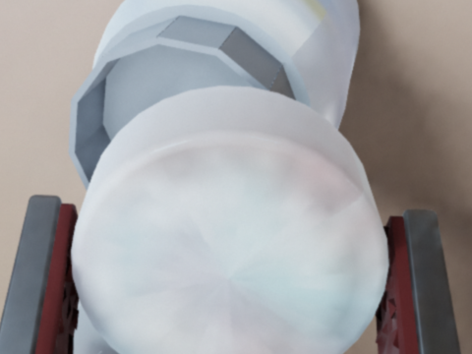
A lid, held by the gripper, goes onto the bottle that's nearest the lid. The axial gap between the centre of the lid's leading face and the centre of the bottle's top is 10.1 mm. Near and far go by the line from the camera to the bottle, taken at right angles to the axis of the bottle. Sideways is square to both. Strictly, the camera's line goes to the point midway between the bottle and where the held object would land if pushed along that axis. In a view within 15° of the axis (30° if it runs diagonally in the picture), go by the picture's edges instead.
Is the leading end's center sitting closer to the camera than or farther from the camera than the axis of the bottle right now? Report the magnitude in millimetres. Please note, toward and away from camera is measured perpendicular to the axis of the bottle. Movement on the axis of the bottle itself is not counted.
Farther, 0.2 mm
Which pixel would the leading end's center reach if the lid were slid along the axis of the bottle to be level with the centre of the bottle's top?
(239, 188)
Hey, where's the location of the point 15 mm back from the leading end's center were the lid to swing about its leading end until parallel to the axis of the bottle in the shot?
(209, 255)
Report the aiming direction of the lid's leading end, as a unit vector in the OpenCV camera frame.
[0.05, -0.47, 0.88]
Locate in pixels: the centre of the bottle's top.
(174, 150)
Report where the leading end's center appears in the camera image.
(228, 213)
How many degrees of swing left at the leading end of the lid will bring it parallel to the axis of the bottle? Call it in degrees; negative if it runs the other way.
-12
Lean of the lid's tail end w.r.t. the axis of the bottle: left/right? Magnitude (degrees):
Right, 12 degrees
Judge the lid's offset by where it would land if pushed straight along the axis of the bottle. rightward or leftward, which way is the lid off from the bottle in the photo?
rightward
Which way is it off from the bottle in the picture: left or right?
Right
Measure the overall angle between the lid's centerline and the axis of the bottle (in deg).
12 degrees
